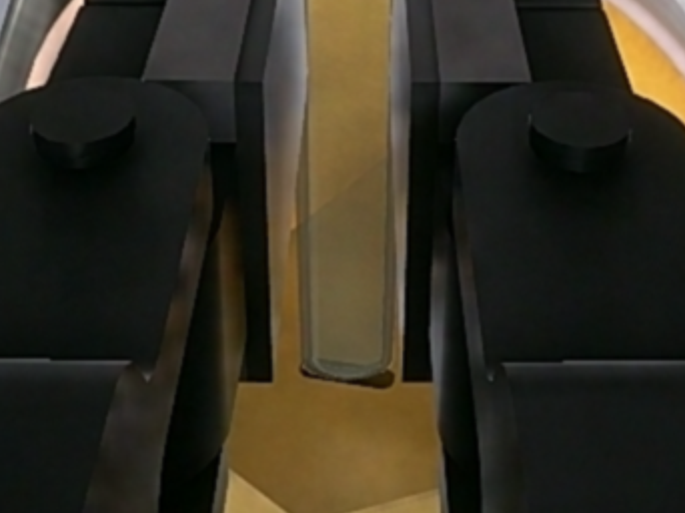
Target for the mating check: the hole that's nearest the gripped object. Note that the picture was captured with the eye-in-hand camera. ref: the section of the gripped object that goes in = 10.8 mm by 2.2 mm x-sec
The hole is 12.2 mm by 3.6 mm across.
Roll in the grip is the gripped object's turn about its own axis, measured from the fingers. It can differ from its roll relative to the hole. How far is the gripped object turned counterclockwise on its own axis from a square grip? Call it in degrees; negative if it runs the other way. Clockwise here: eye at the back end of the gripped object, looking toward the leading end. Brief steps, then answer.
Across its leading end, its midline runs from [314, 376] to [379, 375]
Square in the fingers, that would run from [314, 375] to [379, 376]
So it's rolled about 2° counterclockwise
Answer: 2
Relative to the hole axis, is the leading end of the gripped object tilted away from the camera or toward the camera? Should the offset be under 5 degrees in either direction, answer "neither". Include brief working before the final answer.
If it were straight, the gripped object would be seen about 44° from end-on
It's seen about 27° from end-on
Its back end leans 44 - 27 = 17° toward the camera, so its leading end points away from the camera
Answer: away
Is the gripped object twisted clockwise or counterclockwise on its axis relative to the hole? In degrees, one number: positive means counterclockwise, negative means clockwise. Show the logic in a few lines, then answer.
Across its leading end, its midline runs from [314, 376] to [379, 375]
Matched to the hole, that would run from [315, 370] to [378, 382]
So it's rolled about 13° counterclockwise
Answer: 13
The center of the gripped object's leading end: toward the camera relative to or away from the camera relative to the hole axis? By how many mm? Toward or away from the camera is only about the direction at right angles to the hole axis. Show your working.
Leading end at [347, 376], hole at [346, 372]
Gap along the axis ≈ 6.5 mm
Pushed straight in, it lands at [346, 414]
Its miss has a component of 41.6 px toward the camera
Scale that way ≈ 6.04 px/mm
Offset = 41.6 / 6.04 = 6.9 mm
Answer: toward, 6.9 mm
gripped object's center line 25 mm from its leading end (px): [347, 266]
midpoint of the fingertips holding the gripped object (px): [347, 2]
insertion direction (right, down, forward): [-0.03, 0.86, 0.51]
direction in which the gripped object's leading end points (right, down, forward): [-0.03, 0.66, 0.75]
